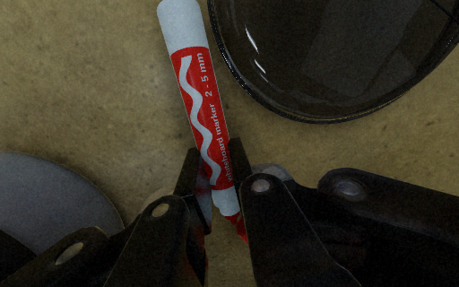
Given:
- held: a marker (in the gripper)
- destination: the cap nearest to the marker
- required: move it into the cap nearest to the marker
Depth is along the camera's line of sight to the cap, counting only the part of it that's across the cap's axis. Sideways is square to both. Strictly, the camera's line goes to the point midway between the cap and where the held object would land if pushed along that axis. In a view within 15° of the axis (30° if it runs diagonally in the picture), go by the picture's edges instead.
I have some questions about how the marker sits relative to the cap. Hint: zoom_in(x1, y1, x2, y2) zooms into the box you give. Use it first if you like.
zoom_in(160, 167, 280, 287)
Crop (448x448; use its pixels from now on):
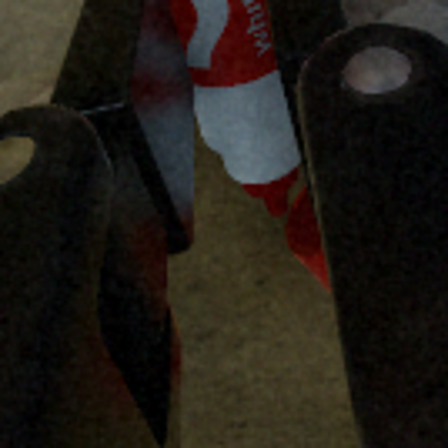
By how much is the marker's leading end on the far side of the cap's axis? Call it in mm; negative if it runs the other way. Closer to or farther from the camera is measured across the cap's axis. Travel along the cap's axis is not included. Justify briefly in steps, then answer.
Leading end at (278, 208), cap at (321, 209)
Gap along the axis ≈ 10.2 mm
Pushed straight in, it lands at (318, 248)
Its miss has a component of 21.7 px toward the camera
Scale that way ≈ 4.04 px/mm
Offset = 21.7 / 4.04 = 5.4 mm
Answer: -5.4
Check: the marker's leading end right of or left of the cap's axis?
left
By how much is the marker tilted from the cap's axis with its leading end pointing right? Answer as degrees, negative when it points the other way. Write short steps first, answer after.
Leading end at (278, 208)
30 mm back along its center line: (233, 36)
If it were straight, that would be at (149, 79)
The difference has a component of 88.5 px right
At about 7.16 px/mm, that's 88.5 / 7.16 = 12.4 mm
Its back end leans asin(12.4 / 30) = 24° that way, so its leading end points left
Answer: -24
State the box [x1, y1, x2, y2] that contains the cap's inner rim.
[291, 175, 353, 247]
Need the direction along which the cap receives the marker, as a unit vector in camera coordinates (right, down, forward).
[0.63, 0.74, 0.23]
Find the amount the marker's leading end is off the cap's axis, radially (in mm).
7.1 mm
